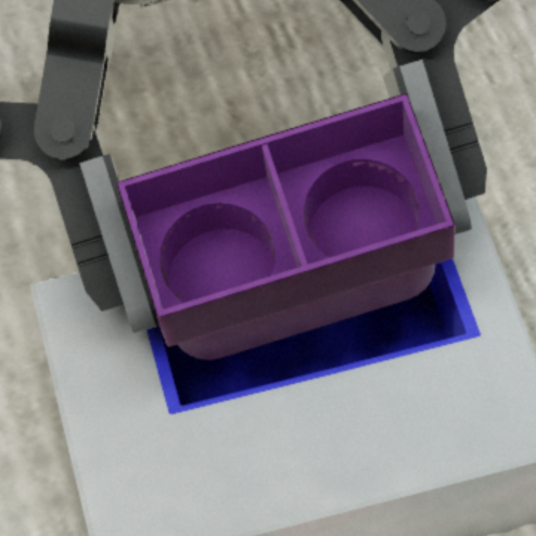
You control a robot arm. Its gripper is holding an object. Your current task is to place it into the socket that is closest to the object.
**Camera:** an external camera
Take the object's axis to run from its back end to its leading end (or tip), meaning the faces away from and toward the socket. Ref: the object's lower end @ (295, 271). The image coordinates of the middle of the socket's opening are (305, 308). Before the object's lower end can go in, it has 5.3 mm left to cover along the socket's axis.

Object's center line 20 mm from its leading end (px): (290, 238)
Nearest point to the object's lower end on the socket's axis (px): (304, 295)

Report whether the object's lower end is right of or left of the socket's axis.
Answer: Left

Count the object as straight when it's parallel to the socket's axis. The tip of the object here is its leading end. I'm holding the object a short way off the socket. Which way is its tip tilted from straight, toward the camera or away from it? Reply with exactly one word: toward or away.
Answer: away

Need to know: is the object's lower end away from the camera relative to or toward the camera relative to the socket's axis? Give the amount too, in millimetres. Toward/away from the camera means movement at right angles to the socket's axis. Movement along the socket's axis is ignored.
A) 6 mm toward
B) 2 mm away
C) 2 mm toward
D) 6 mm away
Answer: D
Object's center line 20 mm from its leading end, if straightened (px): (292, 221)
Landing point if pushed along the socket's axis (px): (296, 284)
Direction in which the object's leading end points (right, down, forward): [0.05, 0.36, 0.93]

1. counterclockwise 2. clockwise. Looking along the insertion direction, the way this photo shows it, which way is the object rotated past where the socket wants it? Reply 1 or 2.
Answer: 1

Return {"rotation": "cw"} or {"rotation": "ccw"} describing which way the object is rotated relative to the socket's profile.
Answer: {"rotation": "ccw"}
